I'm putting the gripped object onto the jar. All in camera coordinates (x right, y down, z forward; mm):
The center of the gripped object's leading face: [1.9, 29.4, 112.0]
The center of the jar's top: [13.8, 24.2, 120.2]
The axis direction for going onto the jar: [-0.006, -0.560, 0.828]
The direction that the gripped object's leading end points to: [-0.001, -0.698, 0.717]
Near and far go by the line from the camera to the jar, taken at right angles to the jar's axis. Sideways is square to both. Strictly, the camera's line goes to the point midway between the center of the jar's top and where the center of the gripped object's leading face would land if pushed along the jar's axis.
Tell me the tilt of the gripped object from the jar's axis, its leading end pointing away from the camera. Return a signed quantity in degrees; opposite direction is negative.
-10.1

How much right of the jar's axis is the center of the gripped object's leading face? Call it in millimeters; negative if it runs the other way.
-12

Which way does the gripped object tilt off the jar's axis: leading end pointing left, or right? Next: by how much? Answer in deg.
1.3° right

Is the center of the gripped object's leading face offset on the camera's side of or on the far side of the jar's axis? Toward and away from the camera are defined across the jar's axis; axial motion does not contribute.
camera's side
